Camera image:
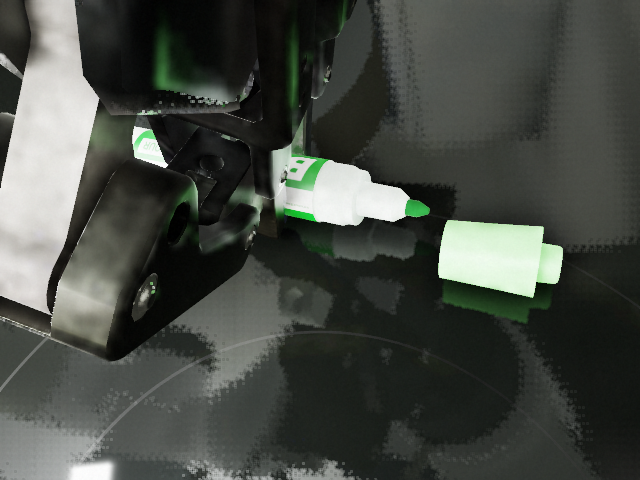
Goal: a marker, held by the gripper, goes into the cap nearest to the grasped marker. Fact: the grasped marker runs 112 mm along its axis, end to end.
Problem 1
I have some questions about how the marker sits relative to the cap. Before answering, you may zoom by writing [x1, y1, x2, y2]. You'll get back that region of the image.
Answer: [310, 110, 520, 320]
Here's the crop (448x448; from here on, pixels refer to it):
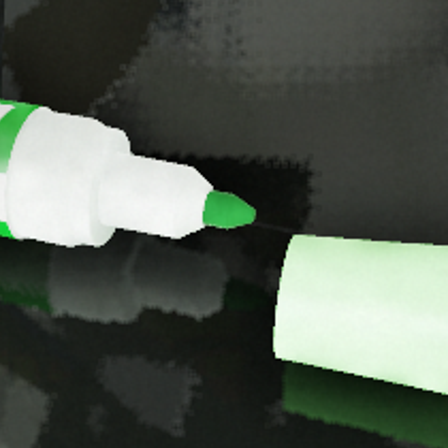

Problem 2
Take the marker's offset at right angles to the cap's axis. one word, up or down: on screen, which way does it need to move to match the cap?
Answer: down

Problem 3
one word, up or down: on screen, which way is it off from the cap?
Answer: up

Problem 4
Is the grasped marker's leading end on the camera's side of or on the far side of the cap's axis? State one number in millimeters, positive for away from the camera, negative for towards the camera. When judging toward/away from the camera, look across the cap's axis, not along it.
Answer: +1.1

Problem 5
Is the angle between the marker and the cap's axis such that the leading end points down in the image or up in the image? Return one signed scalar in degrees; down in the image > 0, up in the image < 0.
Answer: +3.9

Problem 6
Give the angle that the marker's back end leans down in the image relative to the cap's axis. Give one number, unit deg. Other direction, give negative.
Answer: -3.9

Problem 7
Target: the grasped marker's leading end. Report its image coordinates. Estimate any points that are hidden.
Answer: [254, 216]

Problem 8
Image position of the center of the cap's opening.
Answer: [286, 296]

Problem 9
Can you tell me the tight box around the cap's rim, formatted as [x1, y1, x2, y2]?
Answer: [275, 241, 296, 351]

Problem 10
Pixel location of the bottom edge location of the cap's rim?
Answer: [278, 351]

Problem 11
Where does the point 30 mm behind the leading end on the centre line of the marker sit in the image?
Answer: [34, 173]

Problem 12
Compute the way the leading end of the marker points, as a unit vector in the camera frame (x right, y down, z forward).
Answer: [0.91, 0.21, -0.36]

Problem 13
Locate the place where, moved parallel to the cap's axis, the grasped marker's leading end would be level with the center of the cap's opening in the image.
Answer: [297, 221]

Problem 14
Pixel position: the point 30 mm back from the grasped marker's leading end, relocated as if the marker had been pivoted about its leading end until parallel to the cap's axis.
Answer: [28, 188]

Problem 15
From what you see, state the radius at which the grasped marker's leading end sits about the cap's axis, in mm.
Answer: 9.4 mm
